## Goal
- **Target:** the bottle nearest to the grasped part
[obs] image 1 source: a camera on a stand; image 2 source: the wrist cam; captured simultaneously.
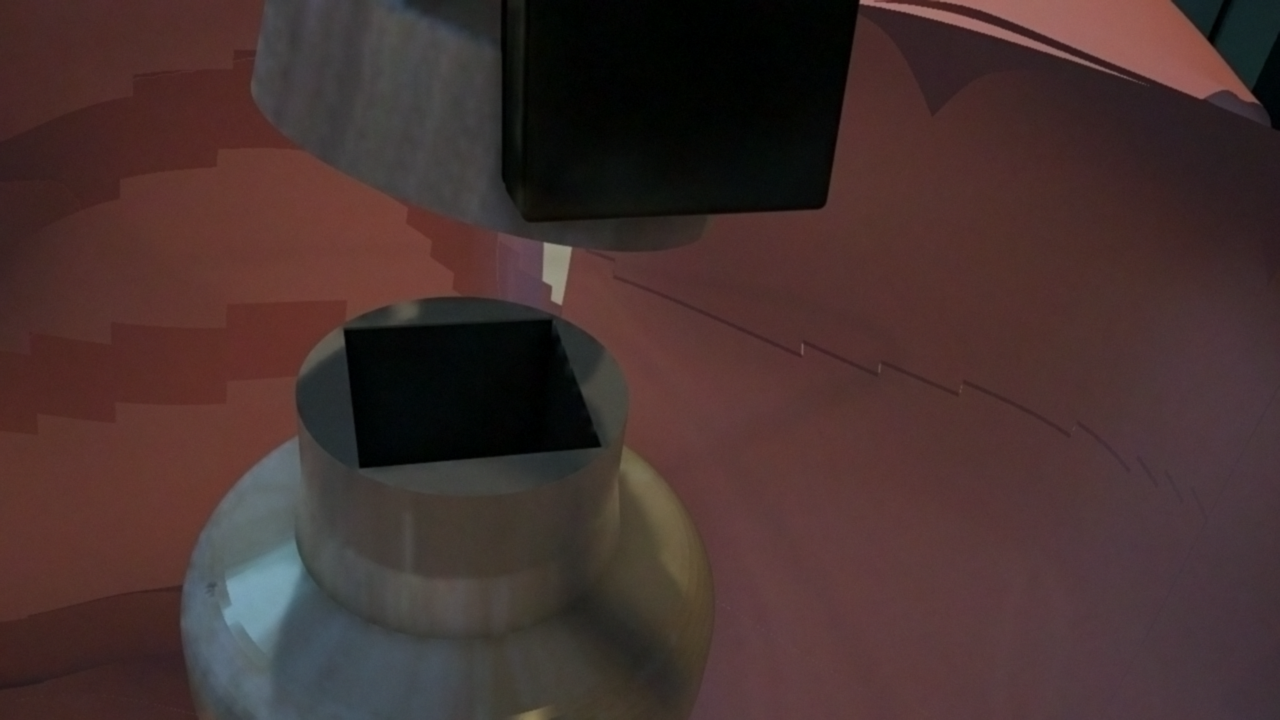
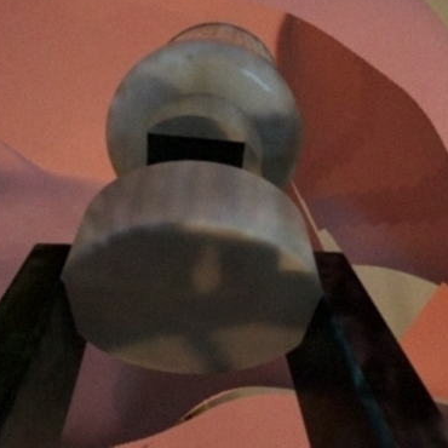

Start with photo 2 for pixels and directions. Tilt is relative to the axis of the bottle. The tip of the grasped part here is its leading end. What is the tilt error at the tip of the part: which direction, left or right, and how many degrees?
Left, 5°
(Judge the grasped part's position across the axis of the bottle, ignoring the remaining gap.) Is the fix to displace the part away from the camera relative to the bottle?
No
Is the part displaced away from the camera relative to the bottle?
Yes
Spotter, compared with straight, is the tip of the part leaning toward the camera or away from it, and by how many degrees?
Toward the camera, 13°
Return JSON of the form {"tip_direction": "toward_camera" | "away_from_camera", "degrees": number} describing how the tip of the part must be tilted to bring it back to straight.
{"tip_direction": "away_from_camera", "degrees": 13}
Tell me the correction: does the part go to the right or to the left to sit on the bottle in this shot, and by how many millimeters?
To the left, 2.5 millimeters
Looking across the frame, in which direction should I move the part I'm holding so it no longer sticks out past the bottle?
To the left.
